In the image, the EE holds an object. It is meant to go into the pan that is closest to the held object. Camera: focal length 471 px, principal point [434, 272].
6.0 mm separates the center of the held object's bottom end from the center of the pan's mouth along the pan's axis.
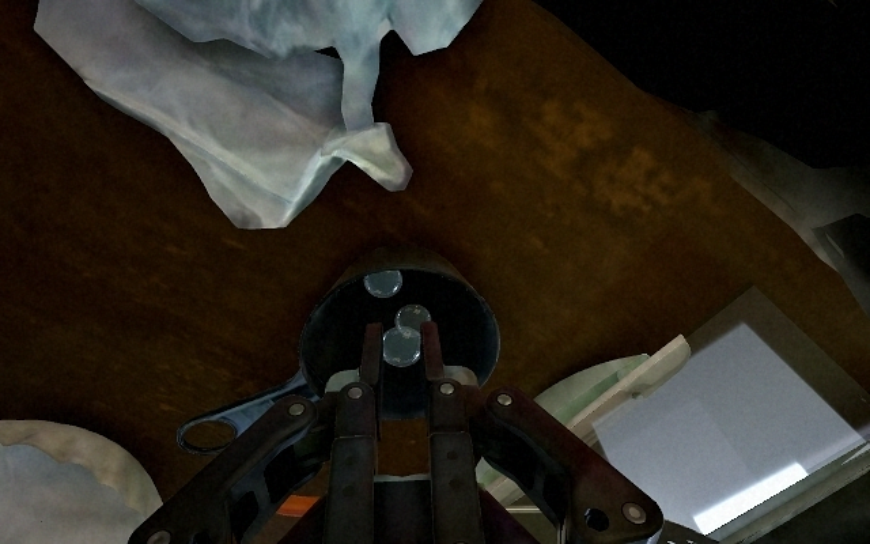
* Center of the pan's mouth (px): [400, 351]
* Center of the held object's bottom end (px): [401, 341]
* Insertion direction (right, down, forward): [-0.06, -0.49, 0.87]
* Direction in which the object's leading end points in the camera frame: [-0.07, -0.46, 0.88]
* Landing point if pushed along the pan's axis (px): [401, 333]
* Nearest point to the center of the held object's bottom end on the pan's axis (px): [400, 360]

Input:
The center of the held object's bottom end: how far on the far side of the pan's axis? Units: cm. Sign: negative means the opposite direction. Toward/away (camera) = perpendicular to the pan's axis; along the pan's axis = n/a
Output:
-1.01

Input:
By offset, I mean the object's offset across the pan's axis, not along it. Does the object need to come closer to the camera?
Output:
No.

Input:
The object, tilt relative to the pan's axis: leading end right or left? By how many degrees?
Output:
0°

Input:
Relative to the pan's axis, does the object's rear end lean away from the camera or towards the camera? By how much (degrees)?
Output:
Towards, 2°

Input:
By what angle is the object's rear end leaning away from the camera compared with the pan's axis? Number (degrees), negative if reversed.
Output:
-2
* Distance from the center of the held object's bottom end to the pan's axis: 1.01 cm
